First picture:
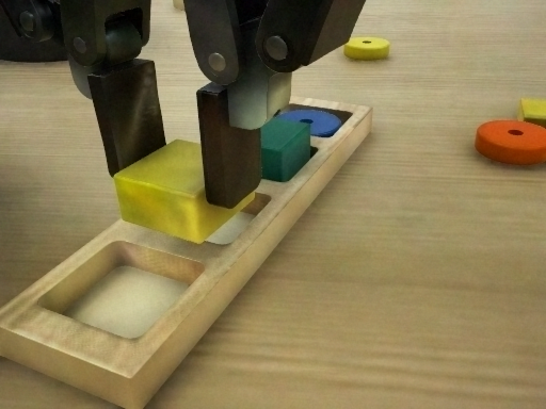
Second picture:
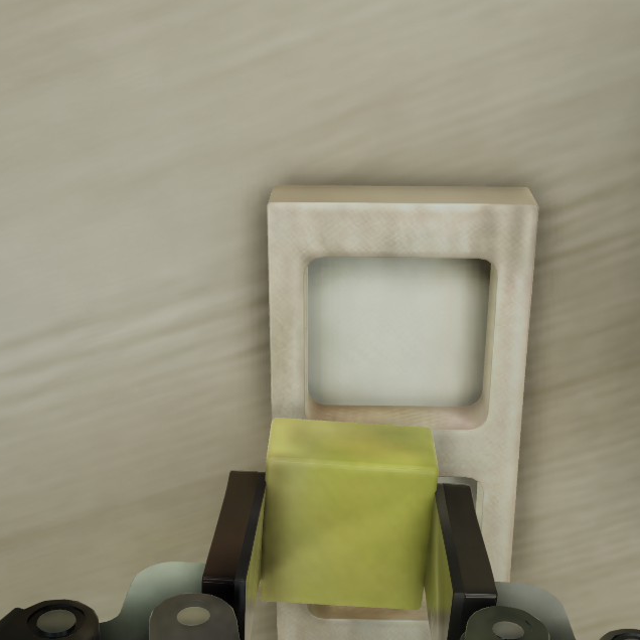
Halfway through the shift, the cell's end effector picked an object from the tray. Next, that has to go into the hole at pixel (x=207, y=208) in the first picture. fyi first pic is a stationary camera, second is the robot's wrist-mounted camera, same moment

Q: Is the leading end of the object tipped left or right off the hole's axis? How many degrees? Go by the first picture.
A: 1° right
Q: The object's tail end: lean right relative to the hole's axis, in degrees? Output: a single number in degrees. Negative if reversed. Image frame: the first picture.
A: -1
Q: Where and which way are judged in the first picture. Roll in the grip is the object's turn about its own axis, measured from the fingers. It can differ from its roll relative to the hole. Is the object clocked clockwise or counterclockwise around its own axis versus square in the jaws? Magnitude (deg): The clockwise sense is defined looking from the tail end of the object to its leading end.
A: 0°
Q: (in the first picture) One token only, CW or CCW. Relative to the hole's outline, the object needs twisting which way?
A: CCW
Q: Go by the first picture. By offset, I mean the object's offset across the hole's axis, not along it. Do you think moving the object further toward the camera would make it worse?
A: Yes
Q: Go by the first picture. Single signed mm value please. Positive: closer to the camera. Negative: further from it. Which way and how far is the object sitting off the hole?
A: 27.2
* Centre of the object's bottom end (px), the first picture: (190, 209)
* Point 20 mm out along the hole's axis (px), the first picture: (203, 162)
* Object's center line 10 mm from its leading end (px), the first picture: (186, 183)
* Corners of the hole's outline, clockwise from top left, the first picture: (135, 221), (191, 177), (275, 195), (227, 246)
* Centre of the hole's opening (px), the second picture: (393, 550)
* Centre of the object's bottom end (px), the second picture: (346, 490)
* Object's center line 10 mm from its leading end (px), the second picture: (346, 517)
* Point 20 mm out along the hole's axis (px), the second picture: (395, 607)
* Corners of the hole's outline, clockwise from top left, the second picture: (304, 475), (485, 477), (476, 621), (306, 619)
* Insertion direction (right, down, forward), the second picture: [0.01, -0.37, 0.93]
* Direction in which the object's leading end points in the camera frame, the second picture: [-0.01, -0.38, 0.93]
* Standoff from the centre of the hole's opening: 16.1 mm
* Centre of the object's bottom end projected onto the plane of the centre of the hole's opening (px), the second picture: (347, 450)
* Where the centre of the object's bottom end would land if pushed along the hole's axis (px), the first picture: (194, 249)
